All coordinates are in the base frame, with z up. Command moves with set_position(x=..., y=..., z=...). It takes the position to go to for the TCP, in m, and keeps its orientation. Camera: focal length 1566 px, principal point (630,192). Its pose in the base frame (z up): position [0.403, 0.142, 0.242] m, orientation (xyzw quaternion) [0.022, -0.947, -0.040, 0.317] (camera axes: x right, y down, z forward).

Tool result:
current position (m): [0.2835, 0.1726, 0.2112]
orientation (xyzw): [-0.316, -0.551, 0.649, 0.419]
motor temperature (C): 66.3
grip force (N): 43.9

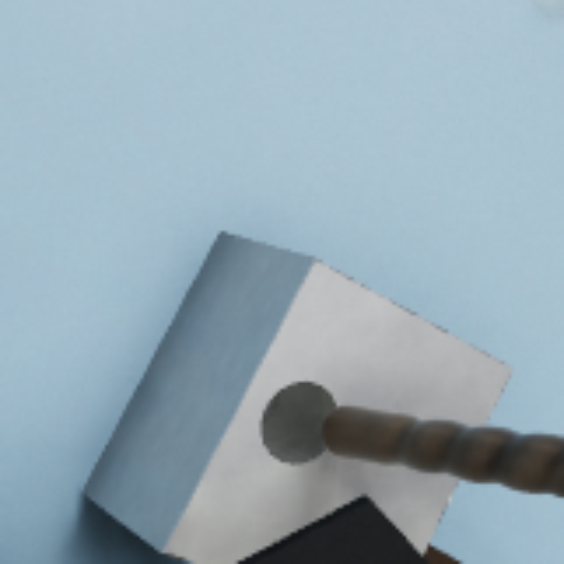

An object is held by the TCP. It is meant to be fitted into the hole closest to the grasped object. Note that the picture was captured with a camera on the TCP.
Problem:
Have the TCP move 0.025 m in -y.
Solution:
set_position(x=0.2835, y=0.1476, z=0.2112)
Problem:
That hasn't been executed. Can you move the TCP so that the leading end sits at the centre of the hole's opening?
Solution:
set_position(x=0.2895, y=0.1714, z=0.2097)
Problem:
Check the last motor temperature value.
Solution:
66.3 C
